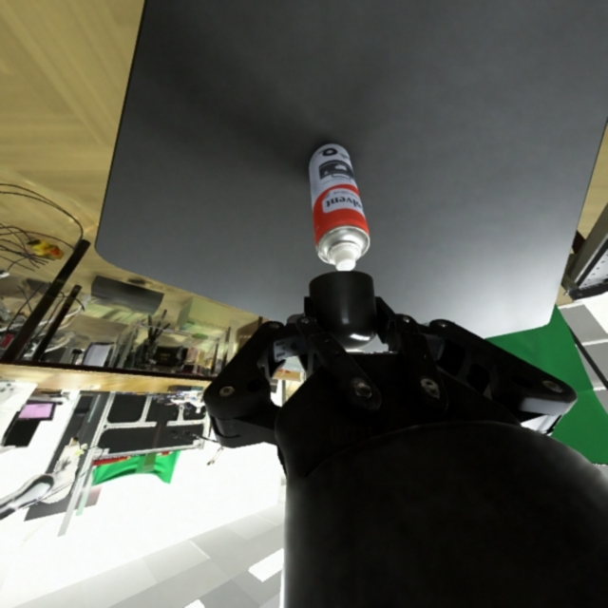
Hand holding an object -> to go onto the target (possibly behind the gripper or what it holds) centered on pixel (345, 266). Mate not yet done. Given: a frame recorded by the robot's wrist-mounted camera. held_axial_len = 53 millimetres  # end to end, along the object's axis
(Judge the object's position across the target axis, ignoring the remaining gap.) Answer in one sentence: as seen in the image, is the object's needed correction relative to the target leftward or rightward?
Its needed correction is rightward.
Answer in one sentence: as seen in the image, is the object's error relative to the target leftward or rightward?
Its error is leftward.
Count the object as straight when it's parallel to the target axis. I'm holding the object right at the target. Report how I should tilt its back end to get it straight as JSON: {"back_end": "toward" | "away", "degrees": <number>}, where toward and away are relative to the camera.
{"back_end": "toward", "degrees": 10}
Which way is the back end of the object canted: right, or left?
It's canted left.
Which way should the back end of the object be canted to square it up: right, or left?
It should be canted right.
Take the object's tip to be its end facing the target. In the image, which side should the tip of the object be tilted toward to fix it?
Left
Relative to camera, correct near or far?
Far
